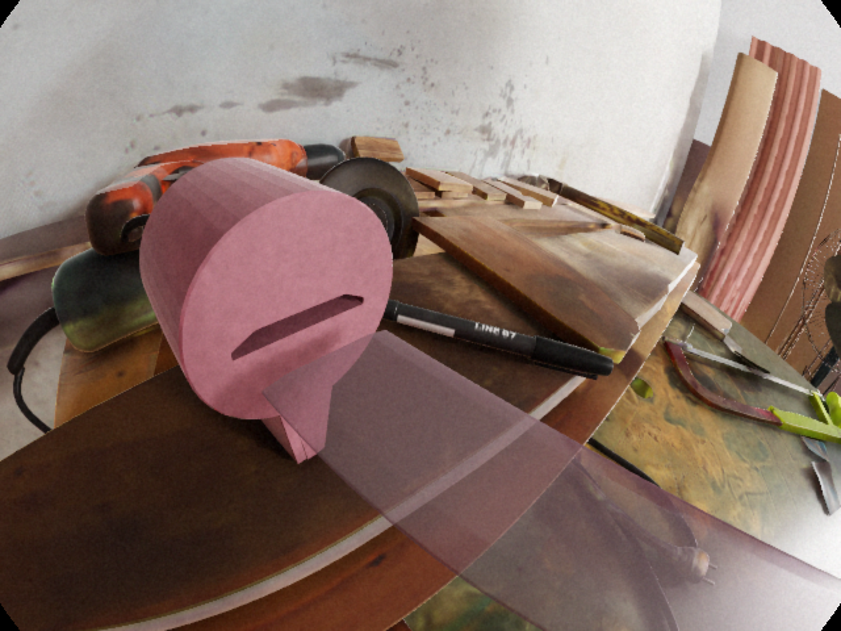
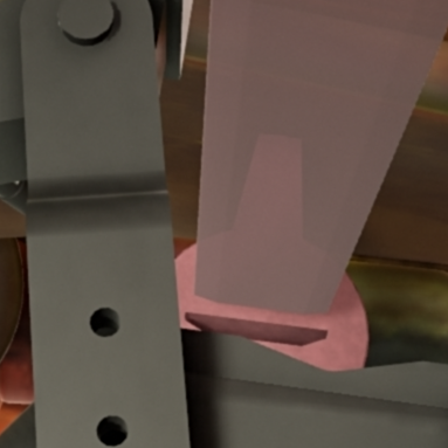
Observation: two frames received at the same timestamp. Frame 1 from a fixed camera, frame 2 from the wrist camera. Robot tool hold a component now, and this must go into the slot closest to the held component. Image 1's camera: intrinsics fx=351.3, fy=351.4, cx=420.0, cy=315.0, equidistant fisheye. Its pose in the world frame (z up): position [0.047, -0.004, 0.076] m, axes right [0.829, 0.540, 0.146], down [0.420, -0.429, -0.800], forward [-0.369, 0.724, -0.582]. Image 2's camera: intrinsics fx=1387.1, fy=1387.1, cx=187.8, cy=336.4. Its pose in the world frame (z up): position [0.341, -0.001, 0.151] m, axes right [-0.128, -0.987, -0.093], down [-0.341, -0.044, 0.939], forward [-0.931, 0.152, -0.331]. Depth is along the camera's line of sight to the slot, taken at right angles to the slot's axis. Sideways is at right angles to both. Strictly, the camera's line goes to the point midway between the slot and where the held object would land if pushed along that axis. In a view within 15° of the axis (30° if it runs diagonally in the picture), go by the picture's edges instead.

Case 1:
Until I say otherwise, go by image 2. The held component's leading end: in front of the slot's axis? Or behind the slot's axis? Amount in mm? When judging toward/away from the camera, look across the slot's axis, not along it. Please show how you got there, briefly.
Image 2: leading end at (260, 304), slot at (255, 330)
Image 1: leading end at (329, 356), slot at (303, 320)
Let g be the gap along the axis, d the offset away from image 2's camera, and s the offset to the right in image 2
s ≈ 0.2 mm
In image 2 it looks 6.9 mm out along the axis: 0.34 g + 0.94 d = 6.9
In image 1 it looks 9.7 mm out along the axis: 0.74 g + 0.53 d - 0.42 s = 9.7
Solving: g = 10.7 mm, d = 3.5 mm
Answer: 3.5 mm behind
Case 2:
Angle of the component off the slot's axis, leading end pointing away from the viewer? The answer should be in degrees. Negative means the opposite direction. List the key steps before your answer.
Leading end at (260, 304)
50 mm back along its center line: (274, 245)
If it were straight, that would be at (272, 226)
The difference has a component of 18.9 px toward the viewer
At about 4.08 px/mm, that's 18.9 / 4.08 = 4.6 mm
Its tail end leans asin(4.6 / 50) = 5° that way, so its leading end points away from the viewer
Answer: 5
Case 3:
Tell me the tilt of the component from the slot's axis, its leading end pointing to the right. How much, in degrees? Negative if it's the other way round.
-1
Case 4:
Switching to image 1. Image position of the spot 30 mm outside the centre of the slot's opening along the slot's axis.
(395, 396)
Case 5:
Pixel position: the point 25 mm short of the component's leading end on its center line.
(413, 420)
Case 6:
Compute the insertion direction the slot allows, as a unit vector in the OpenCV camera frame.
[-0.75, -0.47, 0.46]
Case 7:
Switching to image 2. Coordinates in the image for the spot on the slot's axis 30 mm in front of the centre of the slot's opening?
(261, 289)
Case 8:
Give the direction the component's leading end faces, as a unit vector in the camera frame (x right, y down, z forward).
[-0.01, 0.24, 0.97]
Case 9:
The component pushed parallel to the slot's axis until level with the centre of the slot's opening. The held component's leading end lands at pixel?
(258, 318)
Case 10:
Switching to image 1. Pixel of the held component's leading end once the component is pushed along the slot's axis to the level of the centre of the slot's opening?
(302, 332)
